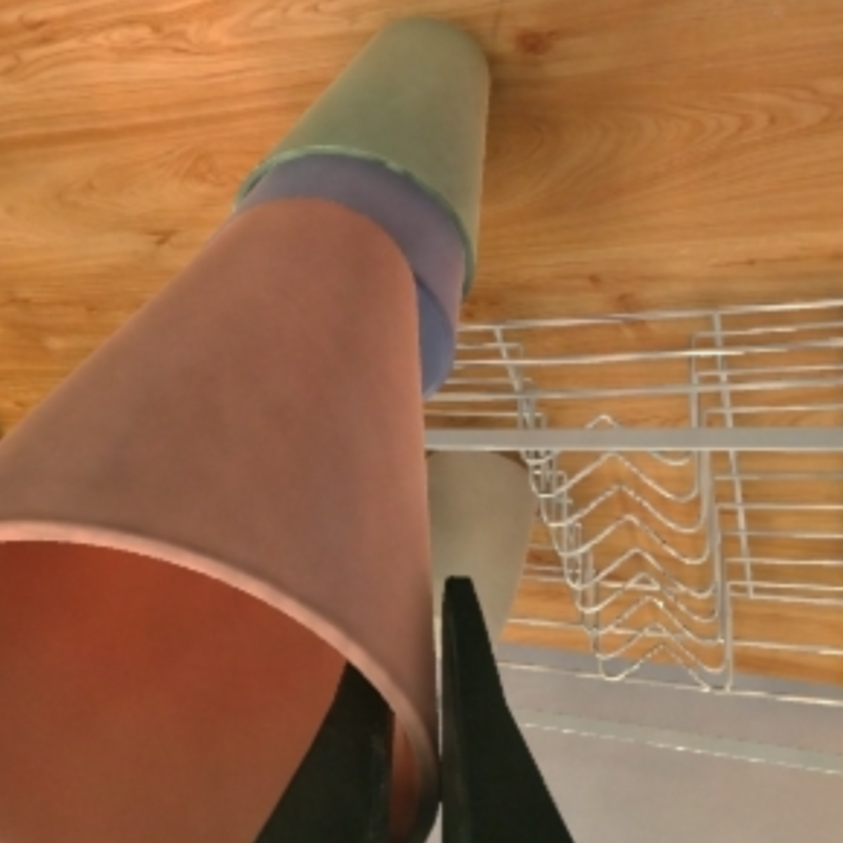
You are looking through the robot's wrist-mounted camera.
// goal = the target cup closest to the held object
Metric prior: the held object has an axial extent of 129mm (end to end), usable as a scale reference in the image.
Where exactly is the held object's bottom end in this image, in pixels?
(310,291)
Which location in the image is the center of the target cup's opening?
(317,328)
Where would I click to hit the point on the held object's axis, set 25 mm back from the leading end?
(291,340)
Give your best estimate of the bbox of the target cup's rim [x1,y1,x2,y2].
[197, 227, 445, 412]
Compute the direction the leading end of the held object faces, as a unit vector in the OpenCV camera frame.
[0.13, -0.45, 0.88]
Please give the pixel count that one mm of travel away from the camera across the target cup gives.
2.0
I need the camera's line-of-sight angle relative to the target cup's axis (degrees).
51
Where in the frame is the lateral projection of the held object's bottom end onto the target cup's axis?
(309,348)
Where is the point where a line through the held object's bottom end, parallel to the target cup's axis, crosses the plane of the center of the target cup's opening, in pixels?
(320,271)
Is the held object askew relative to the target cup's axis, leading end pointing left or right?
left
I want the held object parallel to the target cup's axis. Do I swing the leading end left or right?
right
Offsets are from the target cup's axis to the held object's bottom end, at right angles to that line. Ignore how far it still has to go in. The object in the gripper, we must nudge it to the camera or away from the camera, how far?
Away from the camera, 24 mm.
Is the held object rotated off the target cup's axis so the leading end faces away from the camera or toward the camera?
away
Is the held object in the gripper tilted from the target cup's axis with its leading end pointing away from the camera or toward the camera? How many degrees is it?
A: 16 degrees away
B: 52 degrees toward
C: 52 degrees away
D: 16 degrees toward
A
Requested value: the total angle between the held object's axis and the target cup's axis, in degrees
16
